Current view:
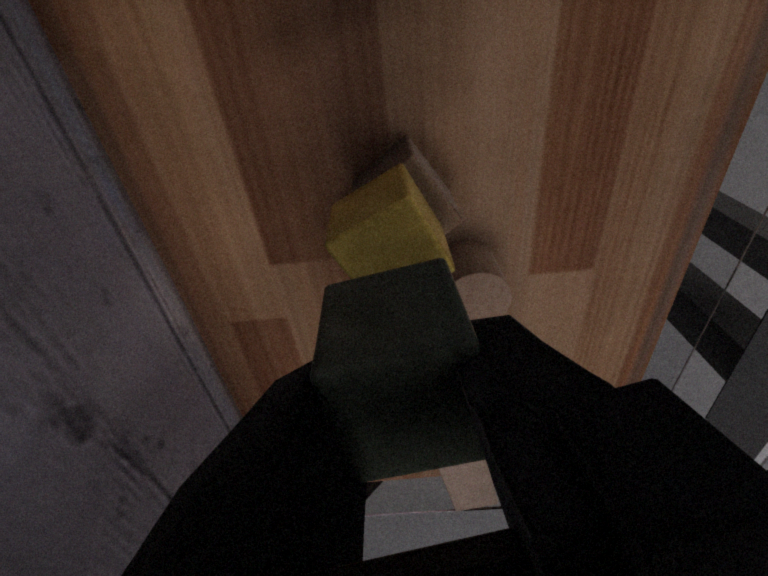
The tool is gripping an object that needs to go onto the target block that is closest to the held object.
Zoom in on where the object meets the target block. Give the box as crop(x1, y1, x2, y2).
crop(190, 110, 580, 500)
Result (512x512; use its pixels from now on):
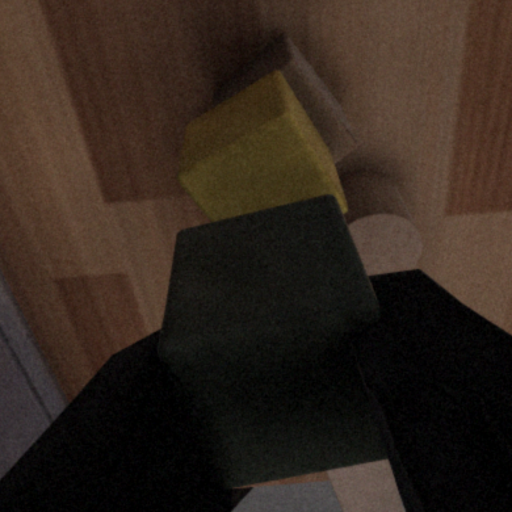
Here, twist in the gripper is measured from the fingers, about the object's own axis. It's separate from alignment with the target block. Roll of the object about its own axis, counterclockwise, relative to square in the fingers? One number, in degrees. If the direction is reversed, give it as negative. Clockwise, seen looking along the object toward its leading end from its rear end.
-5.7
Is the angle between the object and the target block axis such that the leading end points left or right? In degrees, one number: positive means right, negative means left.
-0.8
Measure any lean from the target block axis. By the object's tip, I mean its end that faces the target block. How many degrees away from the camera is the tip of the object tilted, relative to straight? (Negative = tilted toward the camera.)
4.9°
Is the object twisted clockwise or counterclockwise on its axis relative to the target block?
Clockwise
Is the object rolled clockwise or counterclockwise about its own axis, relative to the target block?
Clockwise
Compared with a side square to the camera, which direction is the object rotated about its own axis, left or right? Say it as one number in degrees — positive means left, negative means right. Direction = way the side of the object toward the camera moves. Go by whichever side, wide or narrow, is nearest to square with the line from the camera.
7.0
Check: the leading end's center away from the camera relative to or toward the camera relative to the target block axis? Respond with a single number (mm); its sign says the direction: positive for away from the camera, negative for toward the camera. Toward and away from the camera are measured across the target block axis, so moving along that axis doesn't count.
0.1
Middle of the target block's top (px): (264, 196)
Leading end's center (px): (272, 280)
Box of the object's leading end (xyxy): [172, 190, 359, 355]
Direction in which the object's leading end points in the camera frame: [-0.04, -0.50, 0.86]
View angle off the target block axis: 31.1°
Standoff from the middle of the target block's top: 28.0 mm
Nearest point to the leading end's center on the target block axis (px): (272, 280)
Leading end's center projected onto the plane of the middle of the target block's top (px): (264, 196)
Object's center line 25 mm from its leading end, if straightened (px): (283, 401)
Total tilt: 5.0°
